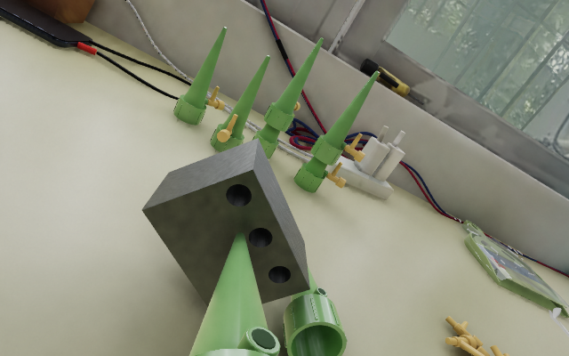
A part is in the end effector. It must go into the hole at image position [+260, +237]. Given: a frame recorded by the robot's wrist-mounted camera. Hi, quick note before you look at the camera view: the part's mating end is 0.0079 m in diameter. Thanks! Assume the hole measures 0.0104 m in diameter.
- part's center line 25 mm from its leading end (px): (238, 263)
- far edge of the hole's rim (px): (259, 247)
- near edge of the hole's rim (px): (262, 227)
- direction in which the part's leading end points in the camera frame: [-0.10, -0.22, 0.97]
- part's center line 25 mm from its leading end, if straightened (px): (233, 277)
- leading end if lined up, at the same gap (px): (260, 240)
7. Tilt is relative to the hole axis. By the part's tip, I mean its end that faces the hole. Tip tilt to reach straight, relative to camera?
14° toward the camera.
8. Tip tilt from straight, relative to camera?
14° away from the camera.
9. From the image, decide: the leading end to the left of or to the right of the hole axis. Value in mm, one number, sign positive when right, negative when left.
-8.8
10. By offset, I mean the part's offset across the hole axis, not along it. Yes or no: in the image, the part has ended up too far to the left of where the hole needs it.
Yes
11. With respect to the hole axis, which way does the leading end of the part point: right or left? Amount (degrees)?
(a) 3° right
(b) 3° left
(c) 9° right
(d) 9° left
b
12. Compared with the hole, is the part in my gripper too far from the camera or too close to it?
It's too close to the camera.
